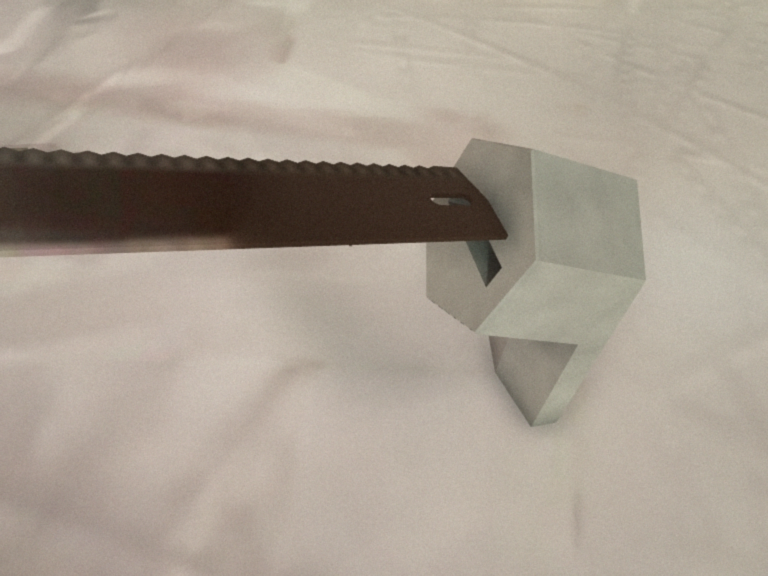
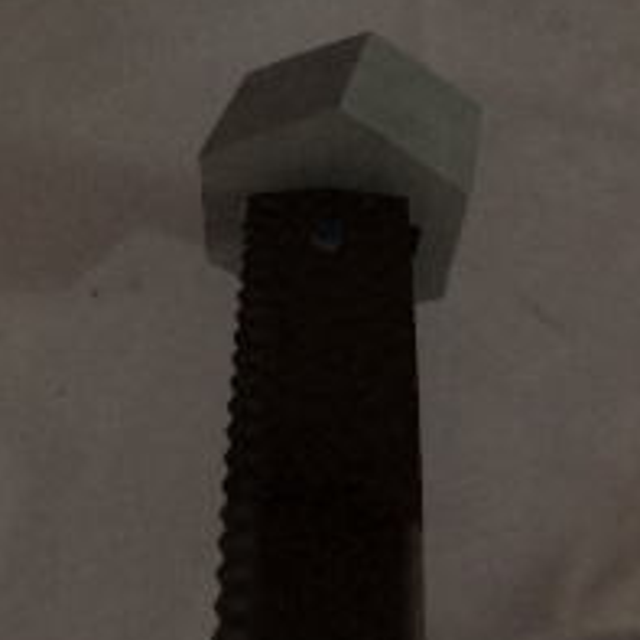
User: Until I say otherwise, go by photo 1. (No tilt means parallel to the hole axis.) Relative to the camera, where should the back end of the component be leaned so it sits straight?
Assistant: Away from the camera
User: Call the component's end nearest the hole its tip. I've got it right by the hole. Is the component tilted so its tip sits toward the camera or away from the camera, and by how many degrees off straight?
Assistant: Tip away from the camera, 5°
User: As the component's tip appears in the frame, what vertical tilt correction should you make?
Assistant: Tip tilted down
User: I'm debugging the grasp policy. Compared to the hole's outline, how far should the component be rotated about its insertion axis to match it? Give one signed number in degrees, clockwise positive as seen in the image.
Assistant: 3°
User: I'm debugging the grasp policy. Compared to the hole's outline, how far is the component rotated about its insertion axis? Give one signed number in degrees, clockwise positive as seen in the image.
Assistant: -3°
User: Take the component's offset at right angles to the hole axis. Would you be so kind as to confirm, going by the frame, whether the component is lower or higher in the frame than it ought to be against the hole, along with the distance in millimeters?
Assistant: Higher, 7.8 mm
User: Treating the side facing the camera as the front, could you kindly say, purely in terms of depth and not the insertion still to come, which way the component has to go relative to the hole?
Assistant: Toward the back
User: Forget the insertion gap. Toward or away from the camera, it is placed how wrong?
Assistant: Too much toward the camera
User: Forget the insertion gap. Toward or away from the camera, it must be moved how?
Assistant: Away from the camera
